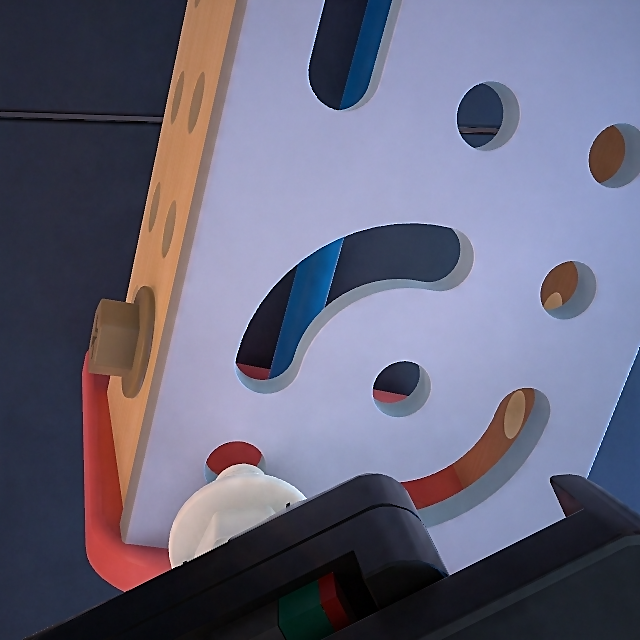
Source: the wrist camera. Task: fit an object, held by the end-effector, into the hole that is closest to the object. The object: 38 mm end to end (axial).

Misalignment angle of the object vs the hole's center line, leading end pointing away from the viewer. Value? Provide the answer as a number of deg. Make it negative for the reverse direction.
2.7

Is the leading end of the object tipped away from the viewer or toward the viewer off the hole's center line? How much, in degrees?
2.7° away

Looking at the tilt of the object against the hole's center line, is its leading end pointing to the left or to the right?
right

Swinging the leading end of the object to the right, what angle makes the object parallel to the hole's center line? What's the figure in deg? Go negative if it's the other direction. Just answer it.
-1.7

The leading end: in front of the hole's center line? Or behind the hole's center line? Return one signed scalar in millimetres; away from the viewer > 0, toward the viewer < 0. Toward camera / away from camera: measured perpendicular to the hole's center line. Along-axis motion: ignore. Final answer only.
3.6

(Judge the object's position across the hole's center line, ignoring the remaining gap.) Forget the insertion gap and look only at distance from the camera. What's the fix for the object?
Move it toward the camera.
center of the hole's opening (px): x=235, y=469
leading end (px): x=241, y=484
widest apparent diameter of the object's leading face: 51 px
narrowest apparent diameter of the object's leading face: 46 px
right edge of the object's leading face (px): x=267, y=480
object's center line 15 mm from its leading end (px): x=244, y=515
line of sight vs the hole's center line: 29.3°
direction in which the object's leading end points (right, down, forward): [-0.15, -0.25, 0.96]
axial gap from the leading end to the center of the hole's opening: 2.0 mm
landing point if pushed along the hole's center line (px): x=241, y=480
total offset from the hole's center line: 3.7 mm
